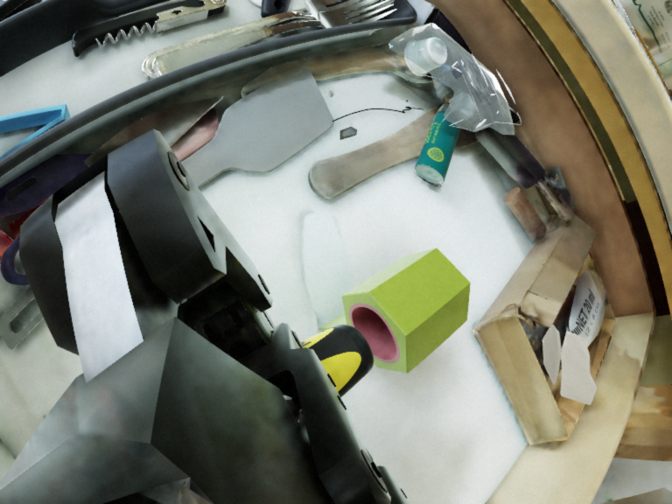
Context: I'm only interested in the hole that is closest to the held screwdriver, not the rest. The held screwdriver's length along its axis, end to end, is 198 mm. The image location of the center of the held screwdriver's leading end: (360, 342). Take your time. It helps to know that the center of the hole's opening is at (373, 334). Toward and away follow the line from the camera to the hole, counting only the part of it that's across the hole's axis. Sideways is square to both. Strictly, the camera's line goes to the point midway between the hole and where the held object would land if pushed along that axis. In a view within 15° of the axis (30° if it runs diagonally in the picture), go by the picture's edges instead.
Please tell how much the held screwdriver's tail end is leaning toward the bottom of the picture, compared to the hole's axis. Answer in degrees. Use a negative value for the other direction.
-1
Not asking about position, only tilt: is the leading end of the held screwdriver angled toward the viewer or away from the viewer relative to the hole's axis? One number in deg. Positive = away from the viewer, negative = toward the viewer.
0
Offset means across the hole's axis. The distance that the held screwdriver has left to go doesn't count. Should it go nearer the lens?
No
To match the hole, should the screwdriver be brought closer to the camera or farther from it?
Farther
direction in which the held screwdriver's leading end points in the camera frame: [0.78, -0.40, 0.48]
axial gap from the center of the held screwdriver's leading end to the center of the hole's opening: 12.2 mm
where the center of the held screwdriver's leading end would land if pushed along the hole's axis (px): (381, 328)
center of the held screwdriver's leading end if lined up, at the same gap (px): (353, 348)
